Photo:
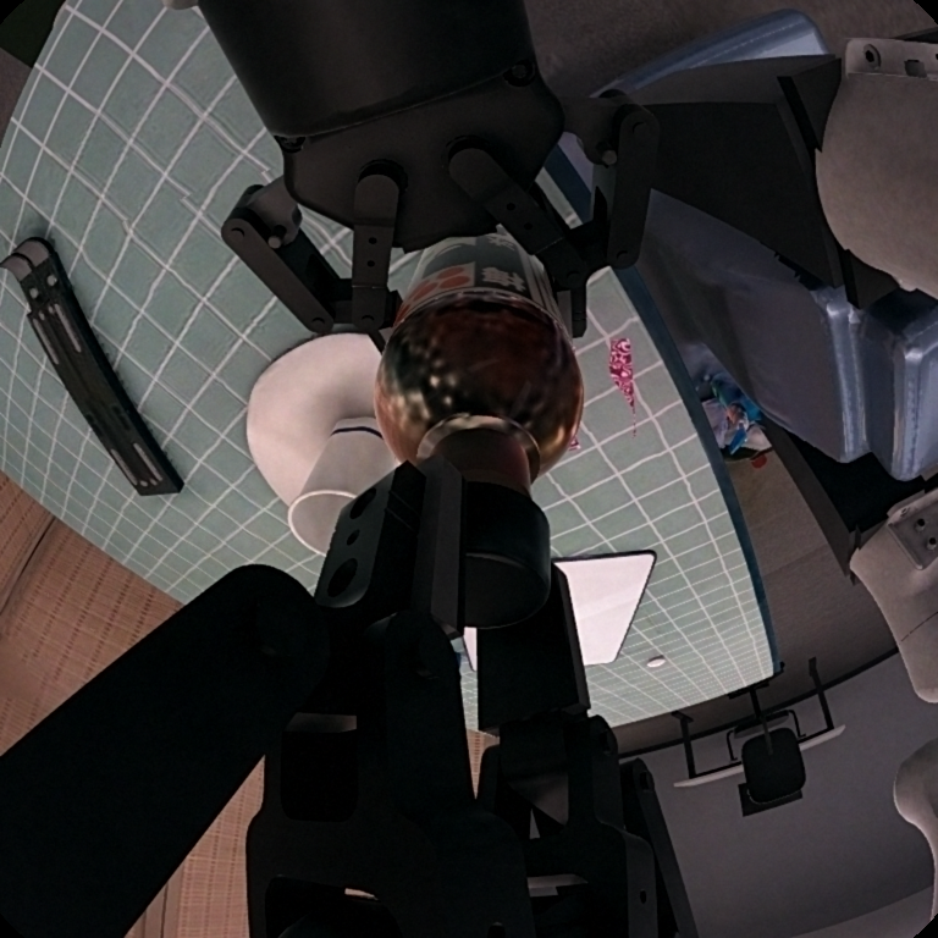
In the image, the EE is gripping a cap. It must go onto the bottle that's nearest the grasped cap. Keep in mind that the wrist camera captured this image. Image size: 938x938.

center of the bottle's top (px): (477, 509)
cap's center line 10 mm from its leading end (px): (475, 569)
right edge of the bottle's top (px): (533, 509)
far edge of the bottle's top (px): (477, 543)
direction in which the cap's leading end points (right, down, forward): [0.10, -0.67, 0.74]
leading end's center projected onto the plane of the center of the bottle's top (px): (479, 510)
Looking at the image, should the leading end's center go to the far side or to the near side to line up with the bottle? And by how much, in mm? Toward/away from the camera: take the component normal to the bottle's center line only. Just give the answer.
near side, 0.2 mm
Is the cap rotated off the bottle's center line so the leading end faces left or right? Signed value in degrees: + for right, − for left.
5
